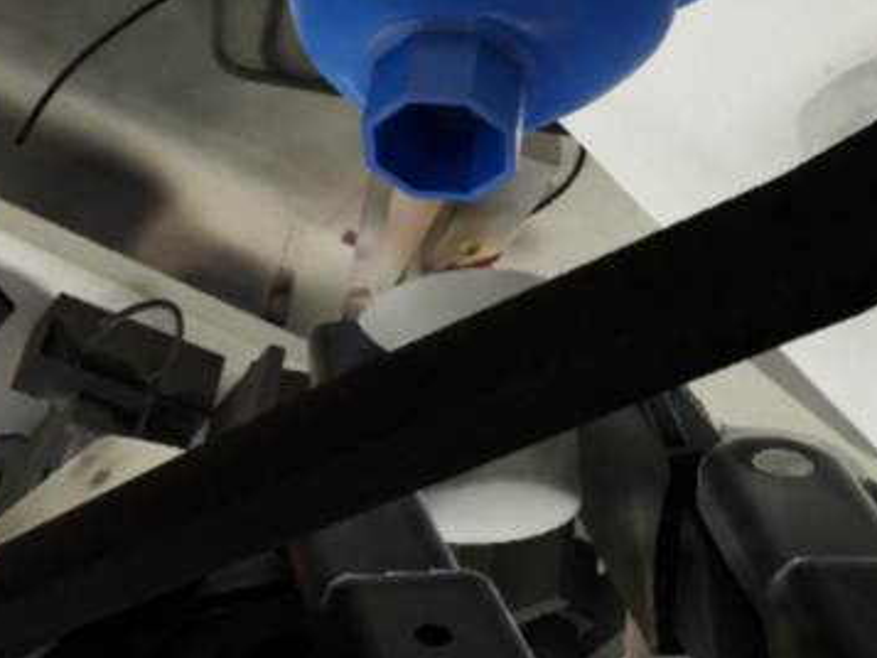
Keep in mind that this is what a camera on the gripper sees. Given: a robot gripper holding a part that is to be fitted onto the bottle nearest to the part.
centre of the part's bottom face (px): (467, 318)
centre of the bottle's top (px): (438, 149)
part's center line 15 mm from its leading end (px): (483, 441)
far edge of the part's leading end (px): (454, 367)
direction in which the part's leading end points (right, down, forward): [-0.01, -0.86, 0.52]
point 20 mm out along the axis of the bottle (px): (417, 276)
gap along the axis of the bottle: 22.9 mm
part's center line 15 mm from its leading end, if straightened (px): (451, 429)
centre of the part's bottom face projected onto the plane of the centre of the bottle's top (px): (487, 171)
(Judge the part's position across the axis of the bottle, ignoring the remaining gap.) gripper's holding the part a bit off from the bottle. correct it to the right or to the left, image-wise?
to the left
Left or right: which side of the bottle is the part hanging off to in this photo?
right
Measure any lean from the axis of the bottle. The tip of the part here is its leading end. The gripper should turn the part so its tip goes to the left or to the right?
So the tip goes to the right.
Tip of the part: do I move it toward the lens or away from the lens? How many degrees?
Away from the lens, 8°
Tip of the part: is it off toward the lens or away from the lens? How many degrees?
Toward the lens, 8°
